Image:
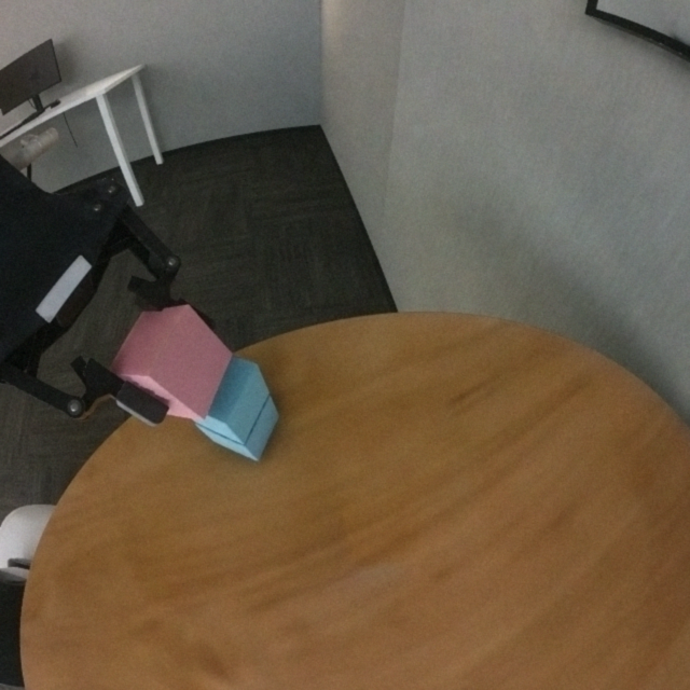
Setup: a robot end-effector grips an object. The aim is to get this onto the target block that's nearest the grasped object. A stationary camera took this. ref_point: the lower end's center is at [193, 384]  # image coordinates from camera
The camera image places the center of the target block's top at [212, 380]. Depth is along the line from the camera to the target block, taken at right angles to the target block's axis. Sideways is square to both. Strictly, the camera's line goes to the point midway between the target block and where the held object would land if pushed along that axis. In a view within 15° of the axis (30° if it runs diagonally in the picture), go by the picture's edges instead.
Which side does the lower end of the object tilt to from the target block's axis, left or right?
right
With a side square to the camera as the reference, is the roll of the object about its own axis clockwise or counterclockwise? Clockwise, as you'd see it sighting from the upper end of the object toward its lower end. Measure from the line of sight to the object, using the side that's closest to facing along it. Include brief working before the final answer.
Across its lower end, its midline runs from [179, 416] to [207, 354]
Square to the camera, that would run from [171, 412] to [216, 356]
So it's rolled about 24° counterclockwise
So: counterclockwise
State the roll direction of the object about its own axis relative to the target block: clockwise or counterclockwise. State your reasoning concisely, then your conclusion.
Across its lower end, its midline runs from [179, 416] to [207, 354]
Matched to the target block, that would run from [176, 415] to [211, 354]
So it's rolled about 9° counterclockwise
So: counterclockwise
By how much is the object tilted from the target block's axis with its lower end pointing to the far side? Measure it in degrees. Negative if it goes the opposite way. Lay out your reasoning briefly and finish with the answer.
If it were straight, the object would be seen about 35° from end-on
It's seen about 54° from end-on
Its upper end leans 54 - 35 = 19° to the far side, so its lower end points to the near side
So: -19
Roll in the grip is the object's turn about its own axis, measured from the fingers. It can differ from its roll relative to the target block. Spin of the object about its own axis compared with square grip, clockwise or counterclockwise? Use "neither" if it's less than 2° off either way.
counterclockwise
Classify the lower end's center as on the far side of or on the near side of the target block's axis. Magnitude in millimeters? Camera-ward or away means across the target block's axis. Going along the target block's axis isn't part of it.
0.5 mm to the near side
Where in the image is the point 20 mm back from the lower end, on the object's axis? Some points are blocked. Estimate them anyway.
[161, 356]
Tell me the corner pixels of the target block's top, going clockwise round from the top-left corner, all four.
[202, 342], [258, 363], [225, 424], [168, 397]
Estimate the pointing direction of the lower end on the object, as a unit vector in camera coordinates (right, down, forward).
[0.31, 0.59, 0.74]
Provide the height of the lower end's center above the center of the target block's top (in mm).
7.2
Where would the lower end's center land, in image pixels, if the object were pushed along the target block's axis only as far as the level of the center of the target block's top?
[199, 391]
